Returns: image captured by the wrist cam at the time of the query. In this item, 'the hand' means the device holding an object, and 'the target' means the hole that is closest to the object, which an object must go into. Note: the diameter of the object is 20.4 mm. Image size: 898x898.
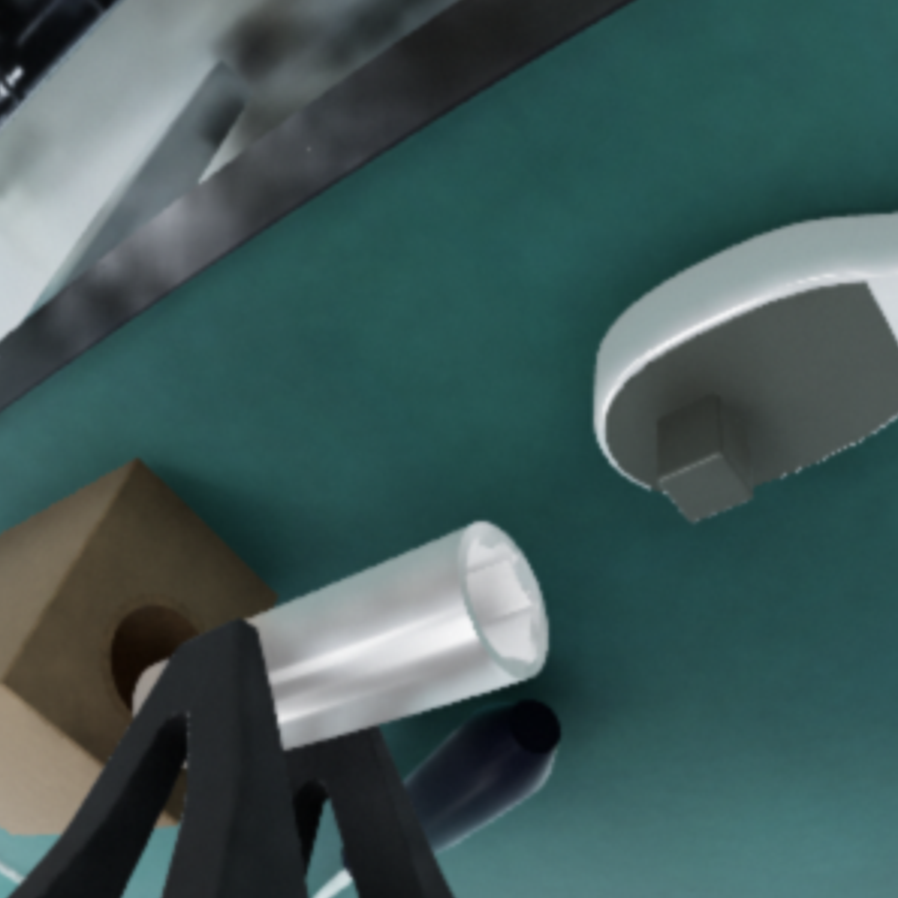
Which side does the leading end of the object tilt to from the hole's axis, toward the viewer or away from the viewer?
Toward
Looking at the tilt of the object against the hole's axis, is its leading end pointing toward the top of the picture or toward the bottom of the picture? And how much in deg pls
3° down
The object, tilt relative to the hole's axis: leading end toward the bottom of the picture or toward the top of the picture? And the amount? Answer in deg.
3° down
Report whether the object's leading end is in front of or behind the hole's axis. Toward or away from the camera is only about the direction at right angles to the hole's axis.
In front
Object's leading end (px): [172, 715]
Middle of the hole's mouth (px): [162, 666]
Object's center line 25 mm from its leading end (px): [281, 679]
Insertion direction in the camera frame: [-0.65, 0.32, 0.68]
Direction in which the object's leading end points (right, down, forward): [-0.66, 0.38, 0.64]
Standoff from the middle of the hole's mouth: 0.004 m
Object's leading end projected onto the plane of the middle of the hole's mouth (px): [157, 718]
